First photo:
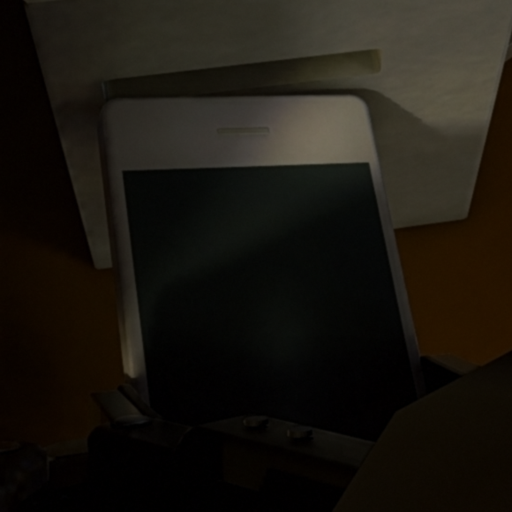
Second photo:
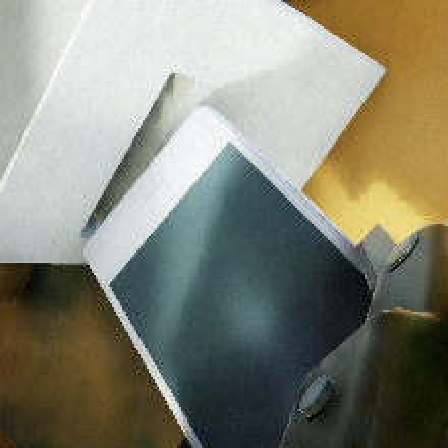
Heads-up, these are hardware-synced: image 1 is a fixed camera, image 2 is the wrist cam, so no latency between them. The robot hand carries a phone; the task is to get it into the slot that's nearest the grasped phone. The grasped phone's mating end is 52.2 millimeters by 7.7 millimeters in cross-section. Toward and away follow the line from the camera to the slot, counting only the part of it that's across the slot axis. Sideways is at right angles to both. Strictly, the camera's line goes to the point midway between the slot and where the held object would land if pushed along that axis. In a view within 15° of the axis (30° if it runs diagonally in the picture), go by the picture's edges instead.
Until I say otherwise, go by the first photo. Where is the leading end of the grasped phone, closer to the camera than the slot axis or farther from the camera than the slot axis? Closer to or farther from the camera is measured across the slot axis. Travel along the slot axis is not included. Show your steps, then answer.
The first photo: leading end at [234, 103], slot at [244, 76]
The second photo: leading end at [147, 178], slot at [135, 161]
Let g be the gap along the axis, d the offset away from the first photo's camera, and s the offset to the right in the first photo
s ≈ -2.7 mm
In the first photo it looks 4.8 mm out along the axis: 0.85 g + 0.52 d = 4.8
In the second photo it looks -0.2 mm across the axis (right is positive): 0.57 d + 0.82 s = -0.2
Solving: g = 3.5 mm, d = 3.5 mm
Final answer: farther
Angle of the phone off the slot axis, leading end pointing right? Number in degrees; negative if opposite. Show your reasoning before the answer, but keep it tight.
Leading end at [234, 103]
50 mm back along its center line: [274, 341]
If it were straight, that would be at [271, 342]
The difference has a component of 2.8 px right
At about 5.65 px/mm, that's 2.8 / 5.65 = 0.5 mm
Its rear end leans asin(0.5 / 50) = 1° that way, so its leading end points left
Final answer: -1
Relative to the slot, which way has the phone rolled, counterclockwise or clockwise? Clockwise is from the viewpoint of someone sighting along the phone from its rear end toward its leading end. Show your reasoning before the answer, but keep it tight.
Across its leading end, its midline runs from [102, 104] to [358, 102]
Matched to the slot, that would run from [102, 120] to [362, 87]
So it's rolled about 13° clockwise
Final answer: clockwise
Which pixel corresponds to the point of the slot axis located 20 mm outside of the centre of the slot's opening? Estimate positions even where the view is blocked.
[259, 167]
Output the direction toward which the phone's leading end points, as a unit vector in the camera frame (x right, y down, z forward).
[-0.21, -0.87, 0.45]
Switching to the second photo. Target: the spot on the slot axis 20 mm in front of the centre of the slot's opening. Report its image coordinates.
[172, 209]
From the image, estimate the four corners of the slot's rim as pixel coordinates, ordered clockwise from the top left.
[171, 70], [197, 80], [104, 238], [77, 237]
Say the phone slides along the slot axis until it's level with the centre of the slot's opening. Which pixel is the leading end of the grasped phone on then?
[141, 171]
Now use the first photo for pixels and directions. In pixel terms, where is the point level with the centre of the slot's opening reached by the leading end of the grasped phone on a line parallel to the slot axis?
[232, 88]
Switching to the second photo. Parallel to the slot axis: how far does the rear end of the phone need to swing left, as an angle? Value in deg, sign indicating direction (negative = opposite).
0
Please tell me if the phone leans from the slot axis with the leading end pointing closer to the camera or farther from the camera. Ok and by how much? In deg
0 degrees
